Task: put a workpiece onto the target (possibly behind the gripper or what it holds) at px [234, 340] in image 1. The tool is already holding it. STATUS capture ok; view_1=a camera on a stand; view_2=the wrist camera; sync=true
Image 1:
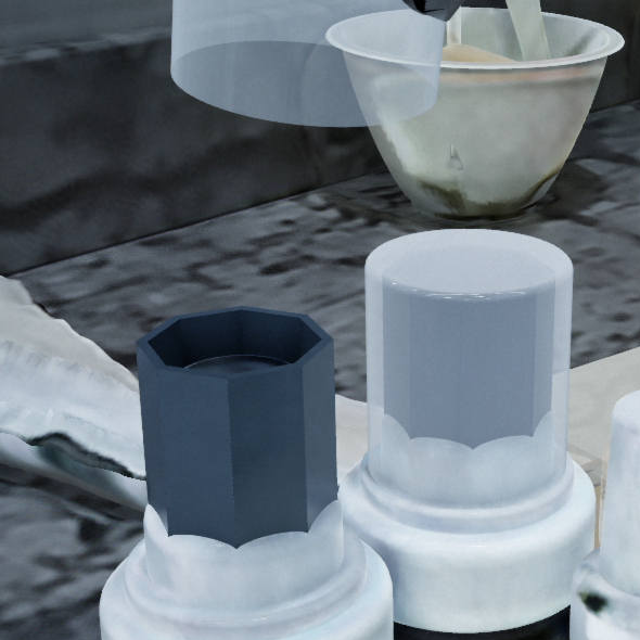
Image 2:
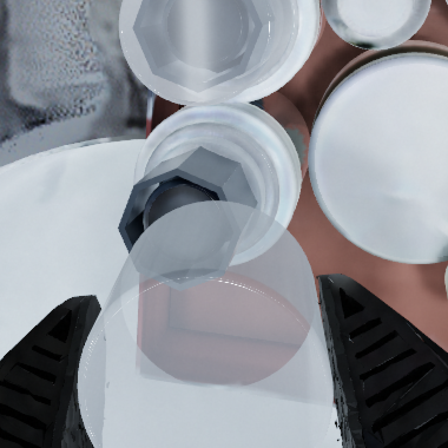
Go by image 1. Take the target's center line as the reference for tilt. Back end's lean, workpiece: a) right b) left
a
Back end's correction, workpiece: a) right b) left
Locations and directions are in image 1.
b
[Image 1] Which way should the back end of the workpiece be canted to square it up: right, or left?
It should be canted left.
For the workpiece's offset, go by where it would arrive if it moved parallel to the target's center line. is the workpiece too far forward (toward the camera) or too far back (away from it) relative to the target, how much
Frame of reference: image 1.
too far forward, 11.0 mm
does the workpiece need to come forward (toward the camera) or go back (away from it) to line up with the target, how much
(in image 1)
back, 11.0 mm
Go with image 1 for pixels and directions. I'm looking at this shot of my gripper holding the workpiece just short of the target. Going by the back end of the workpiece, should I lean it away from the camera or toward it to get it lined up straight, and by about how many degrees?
Away from the camera, 5°
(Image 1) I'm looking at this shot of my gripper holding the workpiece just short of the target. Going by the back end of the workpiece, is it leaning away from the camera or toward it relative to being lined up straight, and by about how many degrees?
Toward the camera, 5°
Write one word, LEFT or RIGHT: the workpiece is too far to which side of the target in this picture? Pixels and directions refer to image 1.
RIGHT
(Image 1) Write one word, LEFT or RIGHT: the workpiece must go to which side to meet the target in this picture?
LEFT
